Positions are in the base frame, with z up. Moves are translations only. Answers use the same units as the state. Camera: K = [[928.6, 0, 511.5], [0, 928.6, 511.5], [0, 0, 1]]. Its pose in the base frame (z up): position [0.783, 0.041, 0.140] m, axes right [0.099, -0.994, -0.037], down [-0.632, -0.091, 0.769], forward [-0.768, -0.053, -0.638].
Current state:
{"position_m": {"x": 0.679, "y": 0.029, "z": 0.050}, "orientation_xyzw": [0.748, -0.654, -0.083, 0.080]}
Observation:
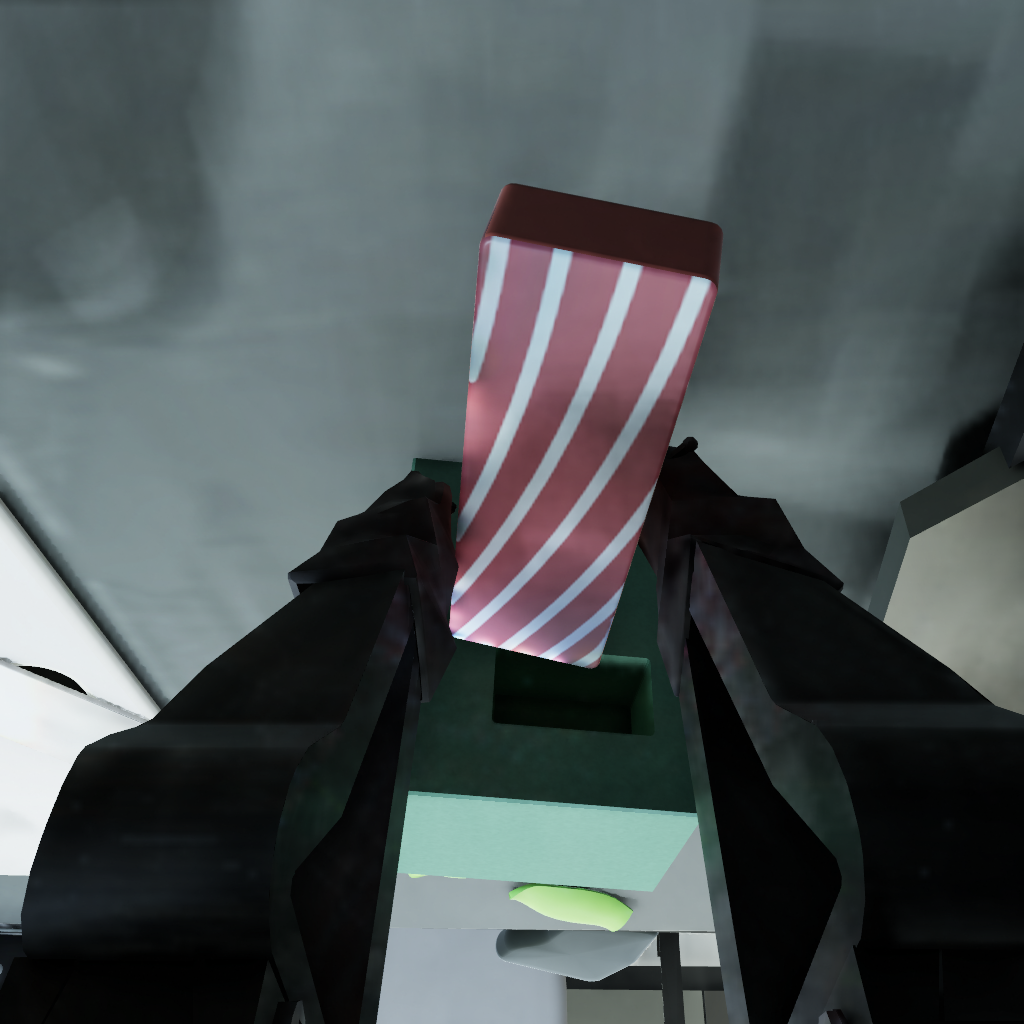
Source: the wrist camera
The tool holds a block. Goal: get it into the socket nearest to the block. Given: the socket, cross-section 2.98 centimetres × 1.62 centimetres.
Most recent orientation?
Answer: [0.748, -0.654, -0.083, 0.080]
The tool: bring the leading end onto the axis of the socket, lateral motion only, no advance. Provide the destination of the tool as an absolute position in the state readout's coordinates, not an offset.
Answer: {"x": 0.679, "y": 0.018, "z": 0.049}
